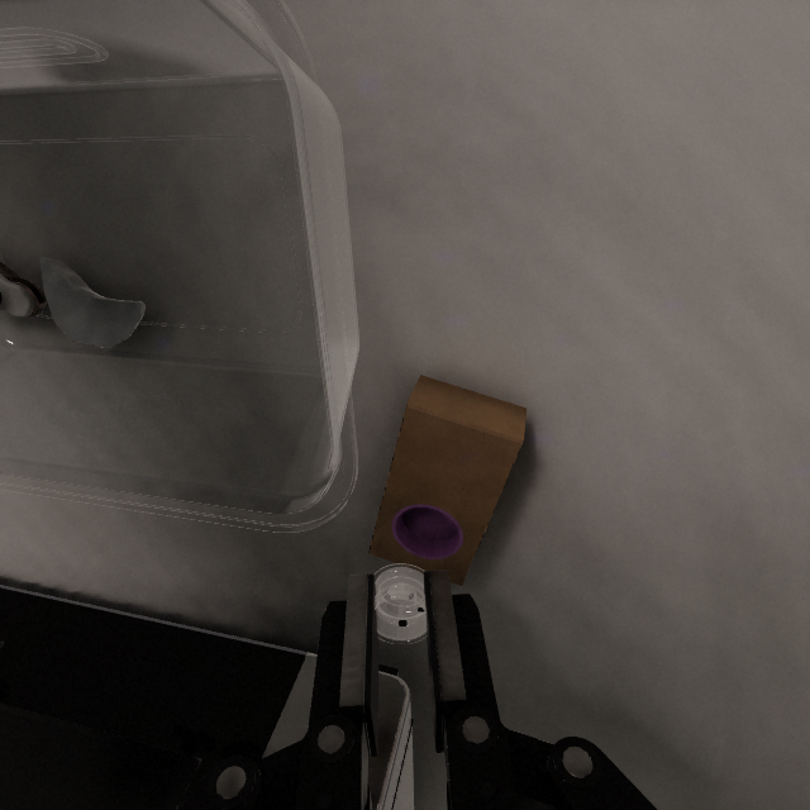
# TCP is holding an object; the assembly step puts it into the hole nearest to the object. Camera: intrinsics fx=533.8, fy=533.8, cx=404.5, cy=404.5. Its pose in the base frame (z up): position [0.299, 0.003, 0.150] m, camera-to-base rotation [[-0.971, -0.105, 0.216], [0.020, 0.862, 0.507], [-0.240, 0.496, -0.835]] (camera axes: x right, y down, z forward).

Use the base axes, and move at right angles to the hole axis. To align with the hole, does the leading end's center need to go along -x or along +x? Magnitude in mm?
1.6 mm -x

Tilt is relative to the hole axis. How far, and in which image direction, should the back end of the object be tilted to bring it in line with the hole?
10.0° to the left

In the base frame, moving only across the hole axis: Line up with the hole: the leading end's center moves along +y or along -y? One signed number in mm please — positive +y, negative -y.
+3.4

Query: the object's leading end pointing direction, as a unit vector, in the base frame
[0.19, 0.06, -0.98]

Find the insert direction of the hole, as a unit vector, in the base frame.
[0.00, 0.00, -1.00]

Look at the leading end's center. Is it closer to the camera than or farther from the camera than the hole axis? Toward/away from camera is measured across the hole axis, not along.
Closer

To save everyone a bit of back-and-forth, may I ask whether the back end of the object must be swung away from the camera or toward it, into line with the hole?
Away

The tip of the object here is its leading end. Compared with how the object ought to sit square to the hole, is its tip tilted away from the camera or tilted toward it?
Away from the camera
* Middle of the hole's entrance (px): (426, 532)
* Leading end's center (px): (402, 587)
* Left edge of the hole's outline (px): (395, 522)
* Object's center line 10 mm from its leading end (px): (400, 615)
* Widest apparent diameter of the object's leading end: 69 px
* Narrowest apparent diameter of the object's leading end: 50 px
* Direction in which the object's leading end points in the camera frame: [0.05, -0.46, 0.89]
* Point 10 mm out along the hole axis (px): (420, 555)
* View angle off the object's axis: 46.1 degrees
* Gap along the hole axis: 25.9 mm
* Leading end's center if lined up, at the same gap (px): (408, 596)
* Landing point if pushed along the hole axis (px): (422, 524)
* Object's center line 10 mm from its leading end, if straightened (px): (393, 616)
